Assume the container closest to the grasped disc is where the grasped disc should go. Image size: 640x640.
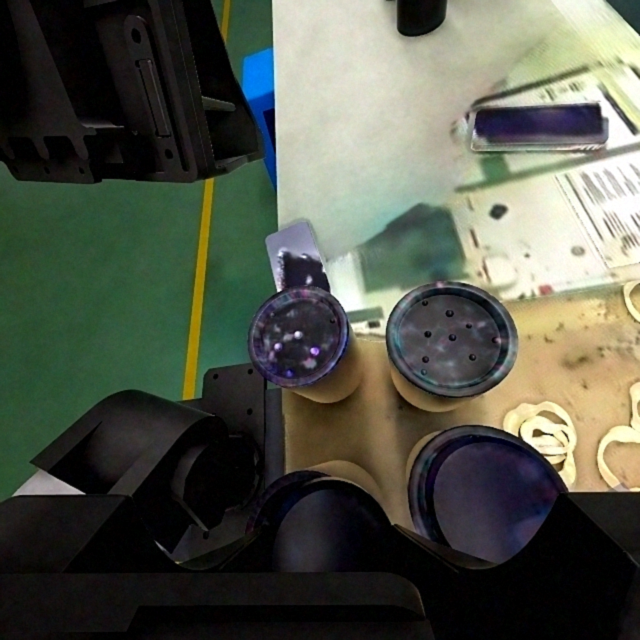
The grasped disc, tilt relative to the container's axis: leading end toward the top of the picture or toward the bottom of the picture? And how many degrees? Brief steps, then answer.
Leading end at (331, 545)
10 mm back along its center line: (331, 552)
If it were straight, that would be at (326, 552)
The difference has a component of 0.5 px toward the top of the picture
At about 2.73 px/mm, that's 0.5 / 2.73 = 0.2 mm
Its rear end leans asin(0.2 / 10) = 1° that way, so its leading end points toward the bottom of the picture
Final answer: down, 1°

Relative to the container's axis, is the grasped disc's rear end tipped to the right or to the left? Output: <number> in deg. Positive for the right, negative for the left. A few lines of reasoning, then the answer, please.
Leading end at (331, 545)
10 mm back along its center line: (331, 552)
If it were straight, that would be at (326, 552)
The difference has a component of 5.3 px to the right
At about 2.18 px/mm, that's 5.3 / 2.18 = 2.4 mm
Its rear end leans asin(2.4 / 10) = 14° that way, so its leading end points to the left
Final answer: 14

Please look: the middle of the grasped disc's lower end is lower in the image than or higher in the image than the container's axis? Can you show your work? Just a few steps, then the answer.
Leading end at (331, 545), container at (305, 549)
Gap along the axis ≈ 8.7 mm
Pushed straight in, it lands at (334, 539)
Its miss has a component of 12.2 px toward the top of the picture
Scale that way ≈ 2.39 px/mm
Offset = 12.2 / 2.39 = 5.1 mm
Final answer: higher
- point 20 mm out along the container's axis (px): (292, 564)
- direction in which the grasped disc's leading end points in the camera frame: [0.00, 0.40, 0.92]
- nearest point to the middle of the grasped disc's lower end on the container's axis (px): (300, 555)
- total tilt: 14°
